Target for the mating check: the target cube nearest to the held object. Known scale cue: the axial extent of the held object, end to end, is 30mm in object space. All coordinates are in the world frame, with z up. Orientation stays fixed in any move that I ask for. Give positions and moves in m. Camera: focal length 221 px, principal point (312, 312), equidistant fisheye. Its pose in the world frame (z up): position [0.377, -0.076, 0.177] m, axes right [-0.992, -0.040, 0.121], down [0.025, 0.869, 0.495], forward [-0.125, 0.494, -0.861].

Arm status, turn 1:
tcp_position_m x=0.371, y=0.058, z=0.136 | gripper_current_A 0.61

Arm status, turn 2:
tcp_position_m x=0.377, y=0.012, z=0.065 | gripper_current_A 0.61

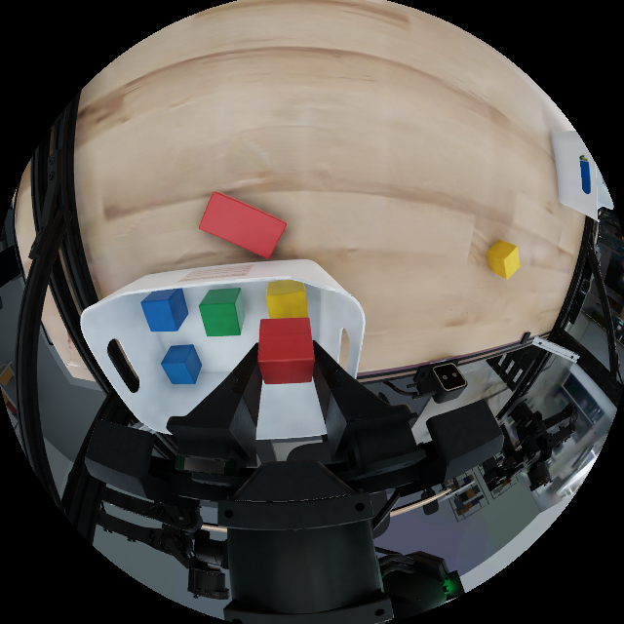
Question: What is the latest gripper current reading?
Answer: 0.61 A

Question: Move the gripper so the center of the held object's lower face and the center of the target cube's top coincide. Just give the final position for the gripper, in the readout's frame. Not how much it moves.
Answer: x=0.375, y=0.012, z=0.038

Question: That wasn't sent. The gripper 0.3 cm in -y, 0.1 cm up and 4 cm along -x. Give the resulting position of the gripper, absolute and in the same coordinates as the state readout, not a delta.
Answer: x=0.337, y=0.009, z=0.066
